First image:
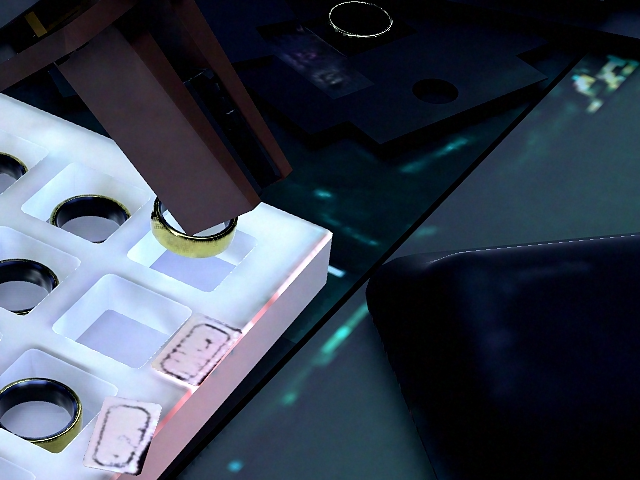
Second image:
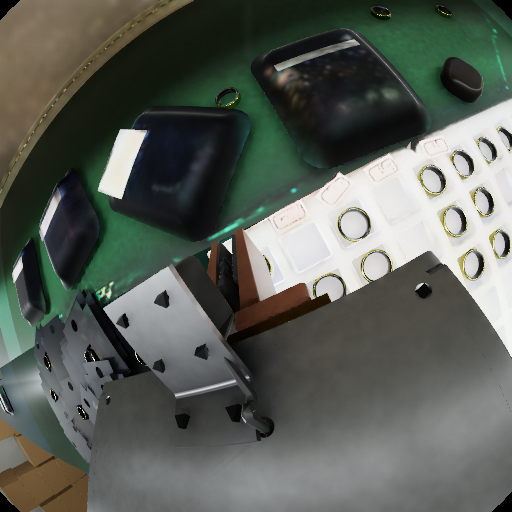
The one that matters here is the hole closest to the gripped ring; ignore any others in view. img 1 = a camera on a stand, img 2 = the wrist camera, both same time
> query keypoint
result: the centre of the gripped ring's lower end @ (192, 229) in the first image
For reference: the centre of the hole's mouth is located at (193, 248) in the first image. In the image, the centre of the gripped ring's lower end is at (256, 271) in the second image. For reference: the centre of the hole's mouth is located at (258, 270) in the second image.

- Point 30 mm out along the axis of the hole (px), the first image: (199, 162)
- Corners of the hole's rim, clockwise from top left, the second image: (233, 262), (266, 243), (285, 280), (250, 297)
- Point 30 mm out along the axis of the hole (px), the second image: (244, 274)
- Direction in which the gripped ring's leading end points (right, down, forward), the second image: [0.32, 0.12, 0.94]
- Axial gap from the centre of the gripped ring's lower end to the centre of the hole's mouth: 7.1 mm
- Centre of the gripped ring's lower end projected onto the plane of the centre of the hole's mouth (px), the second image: (259, 270)
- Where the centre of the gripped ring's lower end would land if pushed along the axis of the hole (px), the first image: (190, 249)
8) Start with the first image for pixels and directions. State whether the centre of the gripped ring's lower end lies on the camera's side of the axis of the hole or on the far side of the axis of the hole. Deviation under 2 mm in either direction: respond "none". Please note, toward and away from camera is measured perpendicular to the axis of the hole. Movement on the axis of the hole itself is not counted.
none
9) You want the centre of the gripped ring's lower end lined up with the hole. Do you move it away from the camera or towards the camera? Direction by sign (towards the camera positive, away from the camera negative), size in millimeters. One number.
-0.5
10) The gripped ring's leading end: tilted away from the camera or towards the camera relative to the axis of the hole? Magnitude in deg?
4 deg away
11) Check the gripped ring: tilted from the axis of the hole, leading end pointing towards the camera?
No
